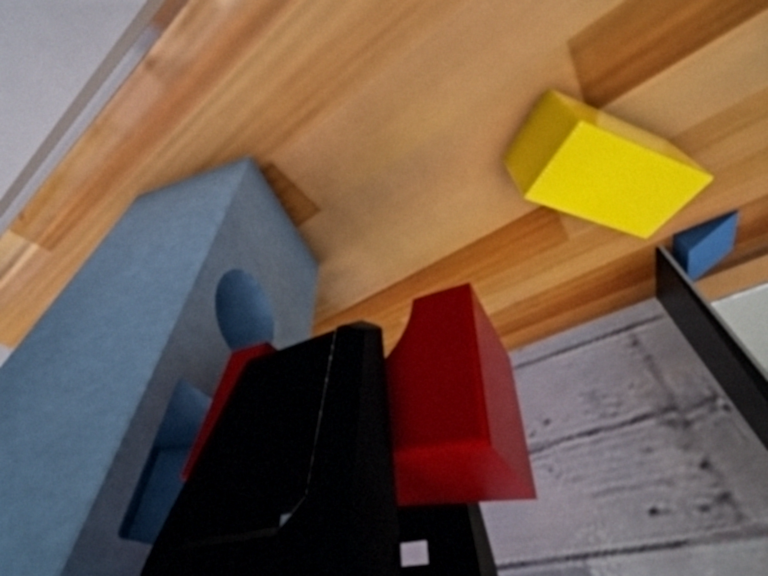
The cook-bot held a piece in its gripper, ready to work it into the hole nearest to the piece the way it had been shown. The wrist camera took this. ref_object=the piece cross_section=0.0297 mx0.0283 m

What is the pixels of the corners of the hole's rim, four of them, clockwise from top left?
(179, 376), (256, 430), (229, 561), (115, 537)
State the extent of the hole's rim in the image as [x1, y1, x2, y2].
[115, 376, 256, 561]
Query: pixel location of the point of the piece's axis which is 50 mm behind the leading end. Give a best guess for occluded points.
(450, 398)
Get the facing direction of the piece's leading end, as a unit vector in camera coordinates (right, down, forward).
[-0.88, 0.28, 0.39]
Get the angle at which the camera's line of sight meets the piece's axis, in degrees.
44°
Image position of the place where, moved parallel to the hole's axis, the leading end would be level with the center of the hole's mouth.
(217, 438)
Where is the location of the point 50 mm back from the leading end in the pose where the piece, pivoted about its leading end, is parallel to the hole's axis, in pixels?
(459, 392)
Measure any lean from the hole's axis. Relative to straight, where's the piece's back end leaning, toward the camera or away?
It's leaning toward the camera.
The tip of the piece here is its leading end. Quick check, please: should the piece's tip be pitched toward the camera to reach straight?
Yes
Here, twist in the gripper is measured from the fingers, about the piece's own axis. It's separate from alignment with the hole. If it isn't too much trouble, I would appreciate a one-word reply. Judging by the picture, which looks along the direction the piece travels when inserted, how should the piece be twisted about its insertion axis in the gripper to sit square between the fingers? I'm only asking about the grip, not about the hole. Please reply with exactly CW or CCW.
CCW
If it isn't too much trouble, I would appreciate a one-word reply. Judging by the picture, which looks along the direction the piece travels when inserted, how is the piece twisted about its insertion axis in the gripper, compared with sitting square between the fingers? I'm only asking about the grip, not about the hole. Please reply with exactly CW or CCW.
CW
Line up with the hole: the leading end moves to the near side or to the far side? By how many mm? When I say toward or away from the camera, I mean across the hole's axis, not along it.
Near side, 4.4 mm
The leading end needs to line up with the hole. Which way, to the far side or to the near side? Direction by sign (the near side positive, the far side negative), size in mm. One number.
4.4
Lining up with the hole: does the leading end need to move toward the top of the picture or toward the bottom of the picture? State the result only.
Down
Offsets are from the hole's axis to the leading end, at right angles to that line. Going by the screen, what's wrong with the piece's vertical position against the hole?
It's high
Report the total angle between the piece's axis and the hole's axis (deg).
13°
